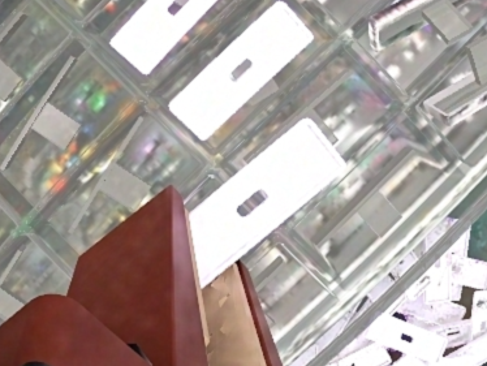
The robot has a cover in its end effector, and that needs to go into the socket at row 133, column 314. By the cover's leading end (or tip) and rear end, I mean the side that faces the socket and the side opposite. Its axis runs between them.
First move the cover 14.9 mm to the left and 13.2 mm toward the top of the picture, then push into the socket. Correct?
No. That move goes the wrong way. Swing the cover's rear end 5.2° to the left, pivoting on its leading end. Roll it 5.2° anticlockwise, as seen from its rear end. Shift the cover 14.9 mm to the right and 13.2 mm toward the top of the picture. Then slide it straight in.
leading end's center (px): [251, 202]
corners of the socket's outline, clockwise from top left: [218, 163], [344, 40], [406, 106], [282, 228]
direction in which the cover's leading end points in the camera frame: [-0.08, -0.16, 0.98]

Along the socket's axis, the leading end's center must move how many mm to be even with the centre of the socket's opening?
Unclear when looking along the axis: probably 19 to 33 mm. A side view would settle it.
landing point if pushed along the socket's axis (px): [249, 190]
